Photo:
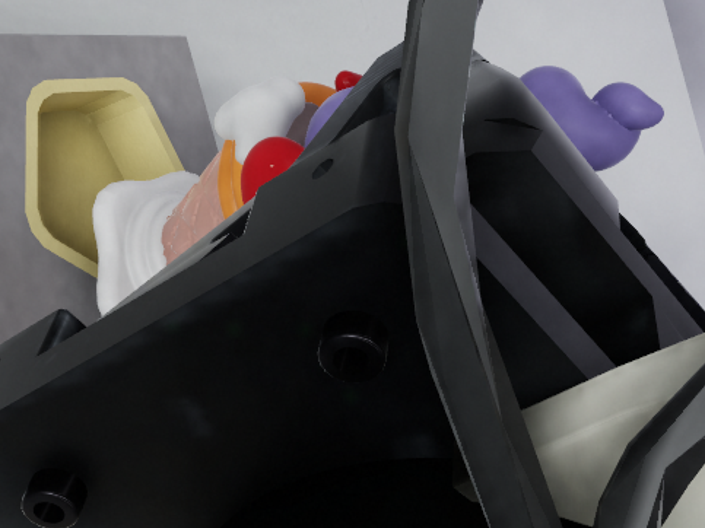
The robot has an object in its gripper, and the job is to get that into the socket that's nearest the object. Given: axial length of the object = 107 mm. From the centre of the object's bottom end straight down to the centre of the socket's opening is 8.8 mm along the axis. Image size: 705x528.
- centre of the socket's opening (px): (111, 179)
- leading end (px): (169, 268)
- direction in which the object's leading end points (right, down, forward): [-0.74, 0.38, 0.56]
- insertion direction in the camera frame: [-0.81, 0.30, 0.50]
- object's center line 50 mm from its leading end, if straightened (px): (368, 205)
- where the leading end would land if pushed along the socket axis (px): (138, 277)
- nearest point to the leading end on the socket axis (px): (141, 167)
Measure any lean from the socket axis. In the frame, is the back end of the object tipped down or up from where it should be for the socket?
up
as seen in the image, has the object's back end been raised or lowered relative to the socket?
it's been raised.
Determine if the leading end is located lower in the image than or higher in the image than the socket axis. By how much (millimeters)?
lower, 21.4 mm
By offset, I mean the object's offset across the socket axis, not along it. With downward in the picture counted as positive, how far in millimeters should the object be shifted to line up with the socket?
-21.4 mm
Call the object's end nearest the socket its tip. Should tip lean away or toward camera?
toward
